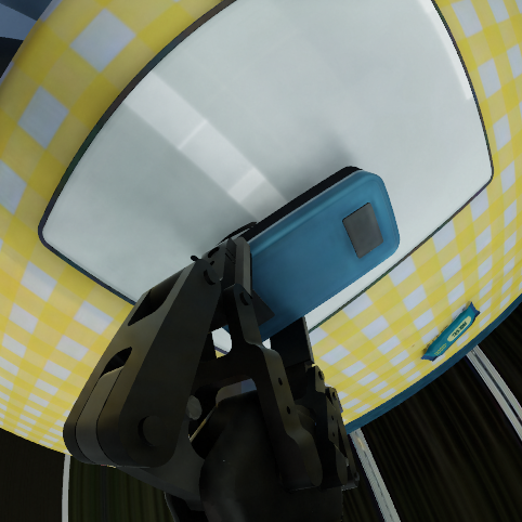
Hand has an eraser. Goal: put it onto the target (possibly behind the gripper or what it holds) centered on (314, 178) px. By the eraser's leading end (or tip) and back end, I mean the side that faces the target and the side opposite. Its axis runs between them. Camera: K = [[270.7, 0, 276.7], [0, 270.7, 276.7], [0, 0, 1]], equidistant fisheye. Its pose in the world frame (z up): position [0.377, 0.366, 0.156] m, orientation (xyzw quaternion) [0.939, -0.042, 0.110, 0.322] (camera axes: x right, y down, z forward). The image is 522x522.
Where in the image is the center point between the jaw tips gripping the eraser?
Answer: [261, 291]
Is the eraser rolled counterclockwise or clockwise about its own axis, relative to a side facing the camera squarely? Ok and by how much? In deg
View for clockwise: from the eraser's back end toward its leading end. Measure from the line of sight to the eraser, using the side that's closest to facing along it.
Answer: clockwise, 4.2°
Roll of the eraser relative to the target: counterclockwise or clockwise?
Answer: clockwise
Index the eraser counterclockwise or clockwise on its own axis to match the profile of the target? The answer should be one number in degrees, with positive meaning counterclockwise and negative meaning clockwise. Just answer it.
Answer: +10.5
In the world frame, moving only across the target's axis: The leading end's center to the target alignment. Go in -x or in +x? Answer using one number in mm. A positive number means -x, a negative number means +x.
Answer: -19.4
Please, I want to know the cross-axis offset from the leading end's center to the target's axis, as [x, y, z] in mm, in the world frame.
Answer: [19.4, 33.8, 0.0]
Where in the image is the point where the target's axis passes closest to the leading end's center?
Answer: [330, 192]
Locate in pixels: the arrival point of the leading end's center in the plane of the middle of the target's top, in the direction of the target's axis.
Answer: [283, 230]
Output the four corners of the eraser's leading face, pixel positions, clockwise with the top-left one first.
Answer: [186, 272], [355, 159], [382, 232], [242, 326]
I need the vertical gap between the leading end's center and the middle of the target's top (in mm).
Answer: 24.5 mm
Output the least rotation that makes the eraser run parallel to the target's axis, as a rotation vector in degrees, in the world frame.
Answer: [4, -4, 0]
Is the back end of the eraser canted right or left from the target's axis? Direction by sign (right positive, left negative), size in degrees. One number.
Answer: +3.5
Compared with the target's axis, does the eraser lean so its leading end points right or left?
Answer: left
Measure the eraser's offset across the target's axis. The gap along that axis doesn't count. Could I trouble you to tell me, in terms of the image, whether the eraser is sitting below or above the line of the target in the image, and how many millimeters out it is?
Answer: Below, 34.0 mm
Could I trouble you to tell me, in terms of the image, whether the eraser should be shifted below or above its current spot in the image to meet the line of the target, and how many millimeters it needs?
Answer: Above, 34.0 mm
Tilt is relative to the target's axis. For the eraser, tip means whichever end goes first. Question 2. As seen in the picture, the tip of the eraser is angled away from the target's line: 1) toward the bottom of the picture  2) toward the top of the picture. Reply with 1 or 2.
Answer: 1
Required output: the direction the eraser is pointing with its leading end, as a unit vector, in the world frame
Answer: [-0.06, -0.06, -1.00]
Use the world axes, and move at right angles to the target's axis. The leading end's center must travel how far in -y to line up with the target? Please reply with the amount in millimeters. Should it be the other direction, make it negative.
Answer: -33.8
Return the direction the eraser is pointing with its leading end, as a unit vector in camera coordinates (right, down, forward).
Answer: [-0.29, -0.53, 0.79]
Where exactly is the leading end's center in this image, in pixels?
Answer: [294, 249]
